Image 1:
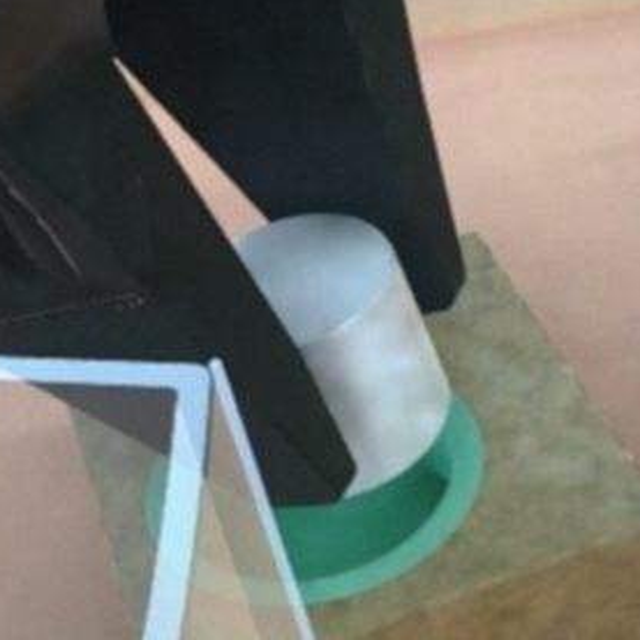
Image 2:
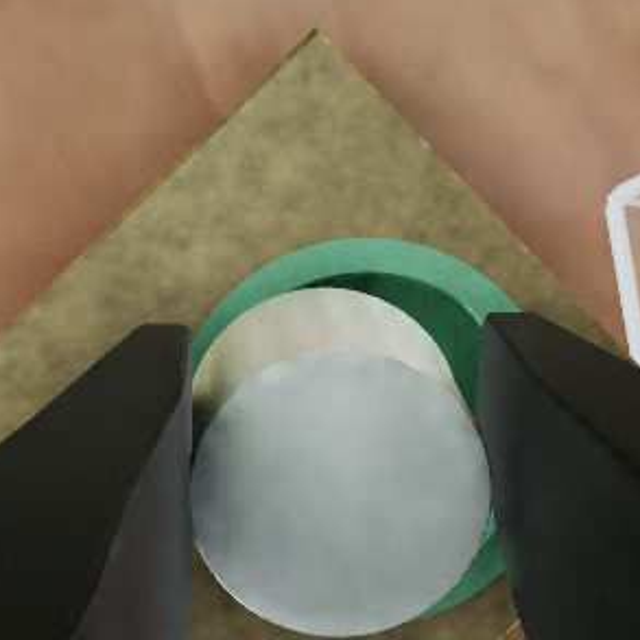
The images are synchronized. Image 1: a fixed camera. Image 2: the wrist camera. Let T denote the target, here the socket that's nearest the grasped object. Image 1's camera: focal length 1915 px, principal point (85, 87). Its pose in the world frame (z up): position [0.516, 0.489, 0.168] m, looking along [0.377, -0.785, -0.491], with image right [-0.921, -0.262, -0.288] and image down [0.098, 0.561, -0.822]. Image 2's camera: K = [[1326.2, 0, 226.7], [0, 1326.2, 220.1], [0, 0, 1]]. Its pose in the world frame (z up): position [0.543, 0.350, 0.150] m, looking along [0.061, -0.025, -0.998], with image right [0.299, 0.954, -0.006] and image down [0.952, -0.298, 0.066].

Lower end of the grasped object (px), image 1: (338, 421)
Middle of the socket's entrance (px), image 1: (310, 473)
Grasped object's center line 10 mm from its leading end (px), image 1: (307, 345)
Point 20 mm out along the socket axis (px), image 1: (262, 322)
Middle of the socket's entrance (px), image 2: (366, 433)
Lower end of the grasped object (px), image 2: (322, 419)
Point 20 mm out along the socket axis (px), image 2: (393, 496)
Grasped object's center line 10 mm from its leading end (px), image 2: (331, 458)
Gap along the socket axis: 4 mm
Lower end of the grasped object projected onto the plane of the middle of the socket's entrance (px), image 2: (319, 410)
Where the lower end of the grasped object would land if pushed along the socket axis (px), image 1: (347, 449)

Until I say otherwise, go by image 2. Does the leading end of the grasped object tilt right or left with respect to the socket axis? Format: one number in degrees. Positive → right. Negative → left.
-0.3

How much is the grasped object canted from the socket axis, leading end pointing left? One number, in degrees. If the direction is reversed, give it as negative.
0.3

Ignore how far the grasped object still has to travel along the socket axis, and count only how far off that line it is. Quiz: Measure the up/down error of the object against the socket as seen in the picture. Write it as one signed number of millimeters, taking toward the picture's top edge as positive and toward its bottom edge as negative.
+2 mm

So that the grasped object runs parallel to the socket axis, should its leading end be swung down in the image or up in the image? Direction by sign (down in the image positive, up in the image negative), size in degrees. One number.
5.0

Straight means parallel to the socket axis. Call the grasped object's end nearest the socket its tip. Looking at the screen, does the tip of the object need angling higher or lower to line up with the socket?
Lower

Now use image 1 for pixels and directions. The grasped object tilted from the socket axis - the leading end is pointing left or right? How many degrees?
Right, 4.1°

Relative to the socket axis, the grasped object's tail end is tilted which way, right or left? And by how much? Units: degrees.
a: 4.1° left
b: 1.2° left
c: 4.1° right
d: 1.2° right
a
